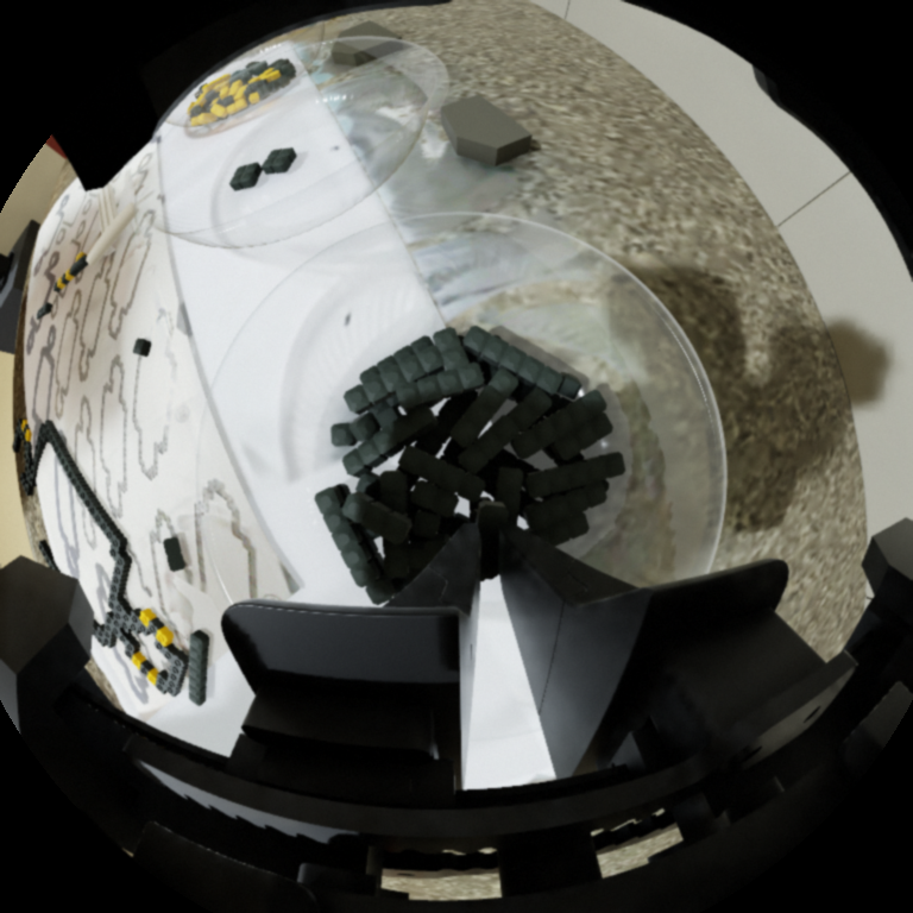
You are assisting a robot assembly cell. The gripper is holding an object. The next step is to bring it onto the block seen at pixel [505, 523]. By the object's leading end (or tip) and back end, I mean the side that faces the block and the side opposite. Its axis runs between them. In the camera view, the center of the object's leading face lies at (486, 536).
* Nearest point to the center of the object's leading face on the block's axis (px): (510, 528)
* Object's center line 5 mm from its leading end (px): (488, 541)
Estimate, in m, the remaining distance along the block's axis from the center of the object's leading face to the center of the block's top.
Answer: Hard to tell from nearly end-on: probably 0.0040 to 0.0180 m. A look from the side would help.
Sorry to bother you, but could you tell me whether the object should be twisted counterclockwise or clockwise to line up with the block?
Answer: Counterclockwise
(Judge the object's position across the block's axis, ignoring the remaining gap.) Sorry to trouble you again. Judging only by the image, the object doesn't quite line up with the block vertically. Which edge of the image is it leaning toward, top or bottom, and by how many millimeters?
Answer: Bottom, 2.4 mm
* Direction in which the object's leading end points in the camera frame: [-0.03, -0.09, 1.00]
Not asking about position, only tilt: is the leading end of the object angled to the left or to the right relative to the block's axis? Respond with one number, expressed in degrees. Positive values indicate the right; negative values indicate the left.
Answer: -1.7
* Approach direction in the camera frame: [0.00, 0.02, 1.00]
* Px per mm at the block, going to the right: 2.9
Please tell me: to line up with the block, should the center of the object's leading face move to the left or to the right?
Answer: Right
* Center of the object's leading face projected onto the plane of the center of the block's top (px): (484, 530)
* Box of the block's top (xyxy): [485, 466, 524, 576]
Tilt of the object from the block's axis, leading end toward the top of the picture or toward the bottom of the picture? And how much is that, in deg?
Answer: 5.9 deg up
